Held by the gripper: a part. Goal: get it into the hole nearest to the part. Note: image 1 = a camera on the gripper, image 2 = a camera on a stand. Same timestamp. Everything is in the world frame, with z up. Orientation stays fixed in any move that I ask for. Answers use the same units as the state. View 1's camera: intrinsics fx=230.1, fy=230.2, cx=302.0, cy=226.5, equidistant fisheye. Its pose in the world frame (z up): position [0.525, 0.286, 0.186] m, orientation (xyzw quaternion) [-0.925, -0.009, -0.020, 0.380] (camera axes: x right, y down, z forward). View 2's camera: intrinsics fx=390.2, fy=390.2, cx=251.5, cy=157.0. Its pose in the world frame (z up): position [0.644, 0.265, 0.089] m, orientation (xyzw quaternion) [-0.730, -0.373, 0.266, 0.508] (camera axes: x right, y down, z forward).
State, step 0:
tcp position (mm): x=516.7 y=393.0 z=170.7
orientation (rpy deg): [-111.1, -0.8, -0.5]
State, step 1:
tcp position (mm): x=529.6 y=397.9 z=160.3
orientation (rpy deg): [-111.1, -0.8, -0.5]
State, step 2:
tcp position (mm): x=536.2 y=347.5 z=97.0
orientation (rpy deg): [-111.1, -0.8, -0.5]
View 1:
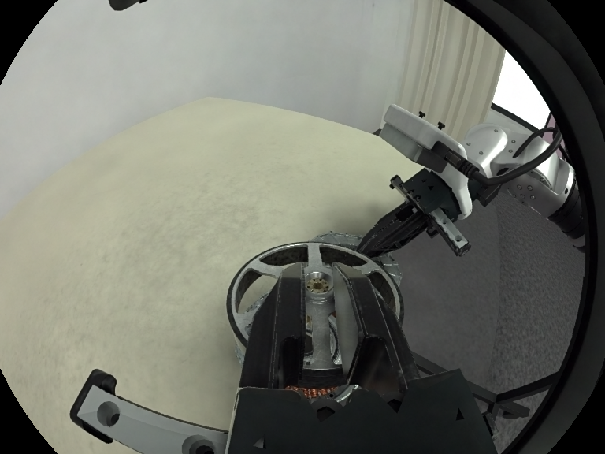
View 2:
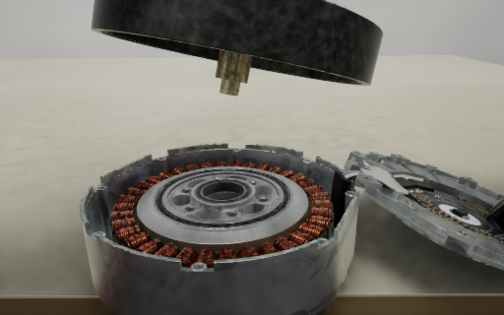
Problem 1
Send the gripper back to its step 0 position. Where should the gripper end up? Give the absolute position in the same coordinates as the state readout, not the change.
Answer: x=516.7 y=393.0 z=170.7
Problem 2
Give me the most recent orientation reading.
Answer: [-111.1, -0.8, -0.5]
